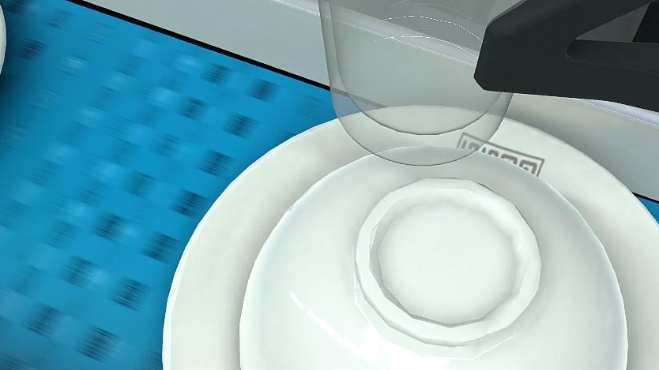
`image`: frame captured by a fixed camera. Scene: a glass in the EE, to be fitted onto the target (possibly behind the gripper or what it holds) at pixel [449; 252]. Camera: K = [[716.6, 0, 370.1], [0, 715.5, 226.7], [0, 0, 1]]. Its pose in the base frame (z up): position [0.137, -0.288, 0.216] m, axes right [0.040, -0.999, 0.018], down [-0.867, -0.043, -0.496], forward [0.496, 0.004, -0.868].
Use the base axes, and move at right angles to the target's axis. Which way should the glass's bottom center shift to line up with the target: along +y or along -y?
-y
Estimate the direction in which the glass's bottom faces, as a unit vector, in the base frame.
[0.01, 0.00, -1.00]
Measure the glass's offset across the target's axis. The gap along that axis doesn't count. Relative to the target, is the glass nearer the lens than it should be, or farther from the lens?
Farther
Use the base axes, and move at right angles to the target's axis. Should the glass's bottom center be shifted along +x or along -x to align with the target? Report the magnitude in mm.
28 mm -x
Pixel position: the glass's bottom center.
[418, 99]
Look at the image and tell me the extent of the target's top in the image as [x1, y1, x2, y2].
[356, 175, 542, 341]
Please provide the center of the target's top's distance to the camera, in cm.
17.6 cm
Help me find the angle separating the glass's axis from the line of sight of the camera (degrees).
39.3
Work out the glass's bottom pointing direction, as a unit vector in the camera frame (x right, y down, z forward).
[-0.02, 0.48, 0.87]
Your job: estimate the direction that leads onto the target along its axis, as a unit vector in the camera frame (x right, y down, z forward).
[-0.02, 0.50, 0.87]
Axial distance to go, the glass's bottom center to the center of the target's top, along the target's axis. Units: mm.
24 mm
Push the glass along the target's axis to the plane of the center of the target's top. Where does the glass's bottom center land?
[411, 157]
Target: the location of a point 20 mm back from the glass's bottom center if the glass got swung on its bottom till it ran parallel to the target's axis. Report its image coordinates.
[425, 37]
